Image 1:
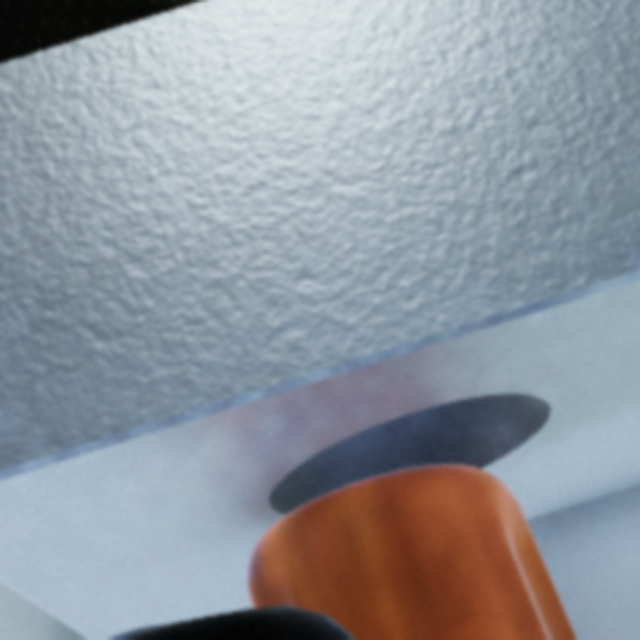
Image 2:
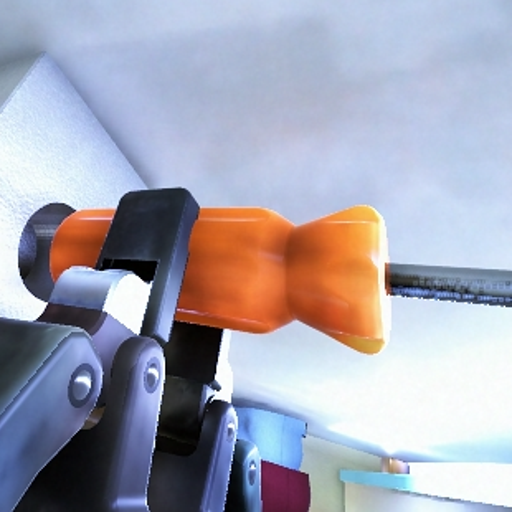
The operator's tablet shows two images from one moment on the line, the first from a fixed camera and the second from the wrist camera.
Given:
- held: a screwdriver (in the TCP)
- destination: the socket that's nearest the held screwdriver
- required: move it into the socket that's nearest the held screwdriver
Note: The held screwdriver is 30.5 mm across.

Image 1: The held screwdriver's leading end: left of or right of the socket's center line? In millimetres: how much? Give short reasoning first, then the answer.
Leading end at [368, 508], socket at [409, 460]
Gap along the axis ≈ 2.9 mm
Pushed straight in, it lands at [359, 482]
Its miss has a component of 55.4 px left
Scale that way ≈ 9.1 px/mm
Offset = 55.4 / 9.1 = 6.1 mm
Answer: Left, 6.1 mm
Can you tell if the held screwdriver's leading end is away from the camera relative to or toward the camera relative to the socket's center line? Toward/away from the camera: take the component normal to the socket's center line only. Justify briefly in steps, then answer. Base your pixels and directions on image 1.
Image 1: leading end at [368, 508], socket at [409, 460]
Image 2: leading end at [77, 254], socket at [57, 251]
Let g be the gap along the axis, d the offset away from image 1's camera, and s the offset to the right in image 1
s ≈ -6.1 mm
In image 1 it looks 3.3 mm out along the axis: 0.97 g + 0.26 d + 0.01 s = 3.3
In image 2 it looks 0.6 mm across the axis (down is positive): -0.92 d - 0.39 s = 0.6
Solving: g = 2.9 mm, d = 1.9 mm
Answer: Away
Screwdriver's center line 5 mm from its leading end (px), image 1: [383, 552]
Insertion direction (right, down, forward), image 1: [-0.26, -0.82, 0.51]
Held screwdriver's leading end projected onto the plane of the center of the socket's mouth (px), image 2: [71, 254]
